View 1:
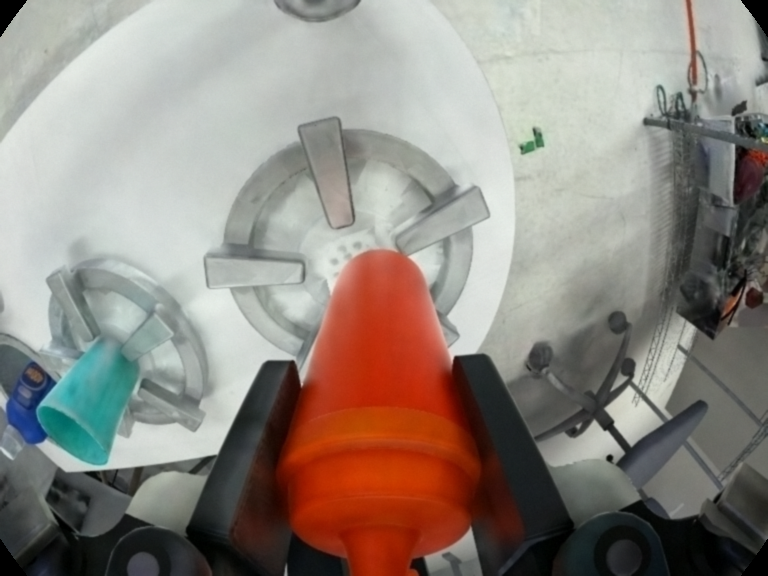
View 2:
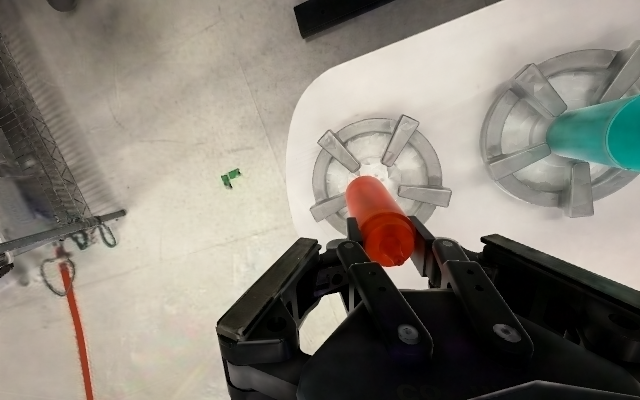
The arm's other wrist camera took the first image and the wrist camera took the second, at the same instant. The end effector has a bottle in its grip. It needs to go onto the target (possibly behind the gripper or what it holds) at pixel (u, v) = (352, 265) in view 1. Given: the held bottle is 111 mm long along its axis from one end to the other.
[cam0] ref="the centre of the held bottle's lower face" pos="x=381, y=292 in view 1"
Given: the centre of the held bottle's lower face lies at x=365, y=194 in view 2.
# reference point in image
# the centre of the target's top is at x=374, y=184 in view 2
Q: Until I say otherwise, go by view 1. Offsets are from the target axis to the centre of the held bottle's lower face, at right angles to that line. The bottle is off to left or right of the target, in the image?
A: Right

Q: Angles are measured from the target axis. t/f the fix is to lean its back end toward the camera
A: false

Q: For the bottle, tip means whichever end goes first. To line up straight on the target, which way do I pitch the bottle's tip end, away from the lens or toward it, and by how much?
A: Toward the lens, 6.5°

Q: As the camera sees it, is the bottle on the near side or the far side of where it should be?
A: the near side

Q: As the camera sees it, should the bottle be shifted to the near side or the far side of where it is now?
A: the far side
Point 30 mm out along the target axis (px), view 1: x=359, y=293
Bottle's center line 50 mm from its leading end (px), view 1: x=381, y=372
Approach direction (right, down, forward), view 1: [-0.19, -0.45, 0.87]
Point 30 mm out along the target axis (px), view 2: x=374, y=190
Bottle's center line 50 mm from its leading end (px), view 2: x=375, y=214
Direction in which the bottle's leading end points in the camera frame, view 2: [0.02, -0.30, 0.95]
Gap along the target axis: 37 mm
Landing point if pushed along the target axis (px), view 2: x=366, y=187
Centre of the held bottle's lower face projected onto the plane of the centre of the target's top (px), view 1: x=367, y=257

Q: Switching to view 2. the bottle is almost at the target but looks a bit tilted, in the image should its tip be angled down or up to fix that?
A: its tip should be angled down.

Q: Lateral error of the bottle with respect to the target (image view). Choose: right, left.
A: Left

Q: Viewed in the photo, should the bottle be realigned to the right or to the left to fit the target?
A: Right

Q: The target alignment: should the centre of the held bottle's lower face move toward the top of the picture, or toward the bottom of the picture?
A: Up
